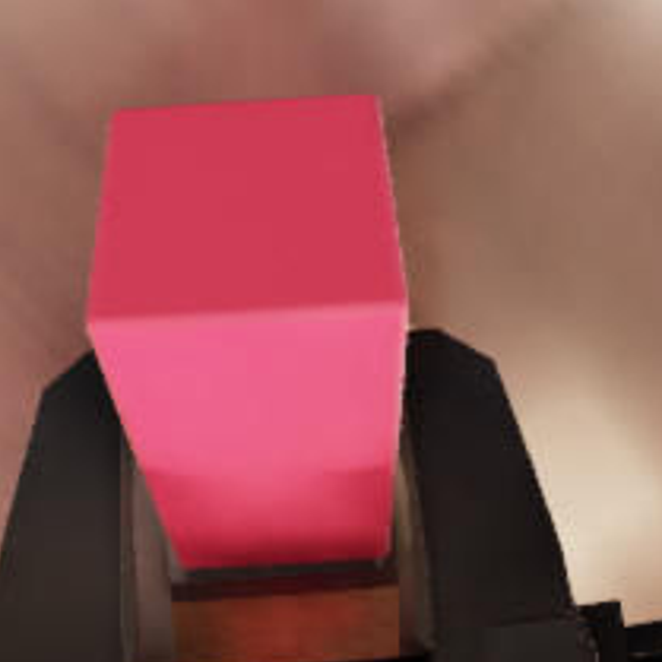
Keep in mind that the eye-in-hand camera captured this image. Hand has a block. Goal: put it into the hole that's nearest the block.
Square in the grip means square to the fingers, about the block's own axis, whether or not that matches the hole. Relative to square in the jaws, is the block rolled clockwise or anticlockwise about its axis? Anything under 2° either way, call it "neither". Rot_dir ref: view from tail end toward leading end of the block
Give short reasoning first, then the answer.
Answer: Across its leading end, its midline runs from (180, 483) to (380, 471)
Square in the fingers, that would run from (180, 484) to (379, 470)
So it's rolled about 0°
=> neither

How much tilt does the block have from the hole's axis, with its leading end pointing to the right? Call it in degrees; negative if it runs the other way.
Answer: -1

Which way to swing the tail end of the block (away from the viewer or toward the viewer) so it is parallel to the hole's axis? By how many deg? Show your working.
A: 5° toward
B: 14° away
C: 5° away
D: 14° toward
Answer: Leading end at (280, 478)
50 mm back along its center line: (250, 264)
If it were straight, that would be at (240, 233)
The difference has a component of 30.4 px toward the viewer
At about 6.88 px/mm, that's 30.4 / 6.88 = 4.4 mm
Its tail end leans asin(4.4 / 50) = 5° that way, so its leading end points away from the viewer
=> C

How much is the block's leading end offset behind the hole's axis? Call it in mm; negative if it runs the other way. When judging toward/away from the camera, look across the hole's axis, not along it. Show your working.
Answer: Leading end at (280, 478), hole at (267, 487)
Gap along the axis ≈ 2.9 mm
Pushed straight in, it lands at (281, 488)
Its miss has a component of 3.1 px toward the viewer
Scale that way ≈ 5.85 px/mm
Offset = 3.1 / 5.85 = 0.5 mm
=> -0.5

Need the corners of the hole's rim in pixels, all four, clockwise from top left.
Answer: (167, 413), (361, 397), (382, 567), (165, 584)

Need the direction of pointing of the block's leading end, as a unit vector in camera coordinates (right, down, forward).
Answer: [0.00, 0.67, 0.75]

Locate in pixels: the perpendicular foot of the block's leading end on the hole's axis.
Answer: (266, 477)

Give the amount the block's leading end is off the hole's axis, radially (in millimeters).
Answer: 2.0 mm

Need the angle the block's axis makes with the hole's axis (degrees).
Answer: 5°
